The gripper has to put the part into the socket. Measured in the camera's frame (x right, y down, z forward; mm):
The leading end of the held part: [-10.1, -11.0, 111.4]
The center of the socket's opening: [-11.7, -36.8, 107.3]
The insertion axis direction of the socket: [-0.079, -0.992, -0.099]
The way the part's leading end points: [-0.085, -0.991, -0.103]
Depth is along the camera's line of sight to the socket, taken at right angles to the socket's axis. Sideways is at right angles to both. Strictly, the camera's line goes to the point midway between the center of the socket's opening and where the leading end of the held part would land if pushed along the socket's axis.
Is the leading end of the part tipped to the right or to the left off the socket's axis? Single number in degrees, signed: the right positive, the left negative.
0
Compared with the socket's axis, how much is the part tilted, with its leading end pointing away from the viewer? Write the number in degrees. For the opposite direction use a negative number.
0
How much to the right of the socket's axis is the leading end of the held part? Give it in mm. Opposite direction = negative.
-0.3
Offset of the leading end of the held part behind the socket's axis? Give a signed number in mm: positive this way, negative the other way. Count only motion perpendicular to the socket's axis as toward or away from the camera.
+1.6
